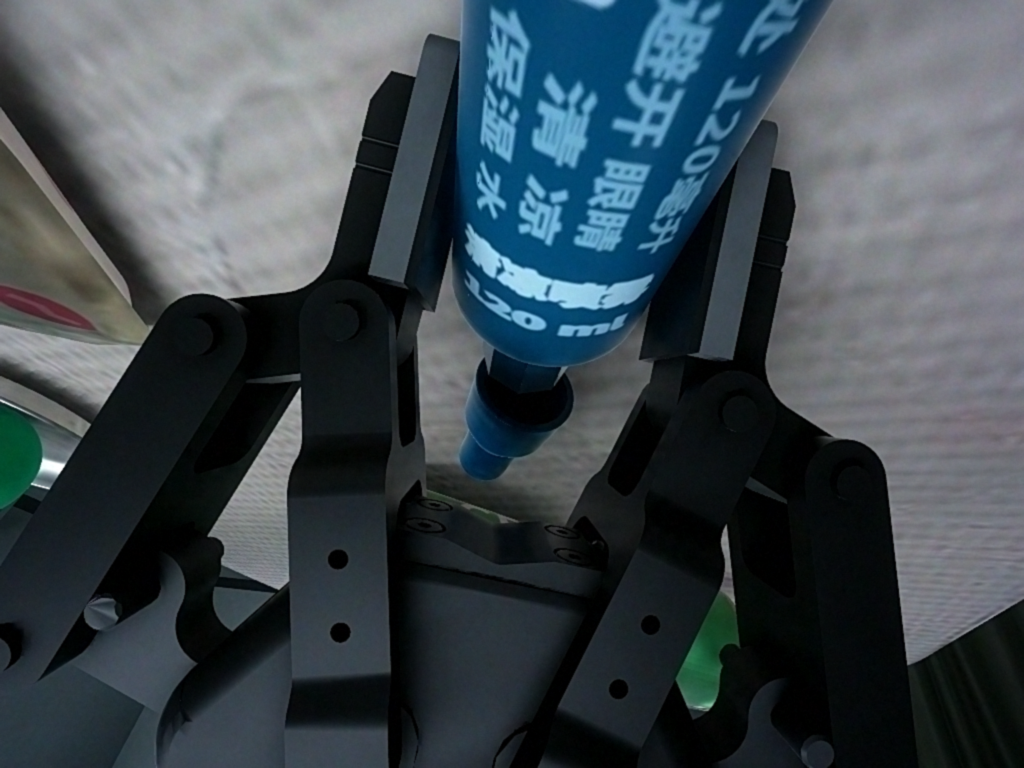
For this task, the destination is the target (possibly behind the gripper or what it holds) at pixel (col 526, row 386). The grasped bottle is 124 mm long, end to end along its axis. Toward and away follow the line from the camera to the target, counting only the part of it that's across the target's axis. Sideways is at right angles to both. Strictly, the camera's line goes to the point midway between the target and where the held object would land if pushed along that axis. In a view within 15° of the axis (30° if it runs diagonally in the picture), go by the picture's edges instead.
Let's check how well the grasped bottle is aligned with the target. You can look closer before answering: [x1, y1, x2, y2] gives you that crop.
[330, 0, 840, 510]
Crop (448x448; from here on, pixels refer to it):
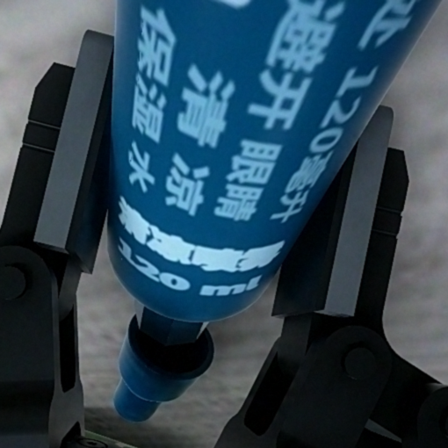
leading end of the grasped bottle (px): (171, 313)
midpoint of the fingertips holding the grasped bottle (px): (224, 127)
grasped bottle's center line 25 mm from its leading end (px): (189, 255)
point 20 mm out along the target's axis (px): (197, 298)
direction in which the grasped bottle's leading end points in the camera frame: [-0.14, 0.50, 0.85]
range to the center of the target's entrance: 12.2 cm
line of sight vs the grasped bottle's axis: 35°
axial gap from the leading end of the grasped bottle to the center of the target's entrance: 8.7 mm
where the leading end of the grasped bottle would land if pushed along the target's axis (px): (162, 330)
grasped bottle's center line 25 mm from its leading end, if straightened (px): (205, 251)
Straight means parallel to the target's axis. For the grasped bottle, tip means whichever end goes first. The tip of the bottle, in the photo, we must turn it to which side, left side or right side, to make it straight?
left
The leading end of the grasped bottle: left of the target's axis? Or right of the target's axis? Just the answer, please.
left
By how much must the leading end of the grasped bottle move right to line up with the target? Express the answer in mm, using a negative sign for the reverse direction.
4.2
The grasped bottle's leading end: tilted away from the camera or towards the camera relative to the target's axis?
away
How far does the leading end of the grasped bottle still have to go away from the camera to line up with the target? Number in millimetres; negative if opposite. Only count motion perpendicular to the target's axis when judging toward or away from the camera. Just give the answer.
-0.9
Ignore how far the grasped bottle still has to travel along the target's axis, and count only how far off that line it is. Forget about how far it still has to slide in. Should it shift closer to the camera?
Yes
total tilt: 11°
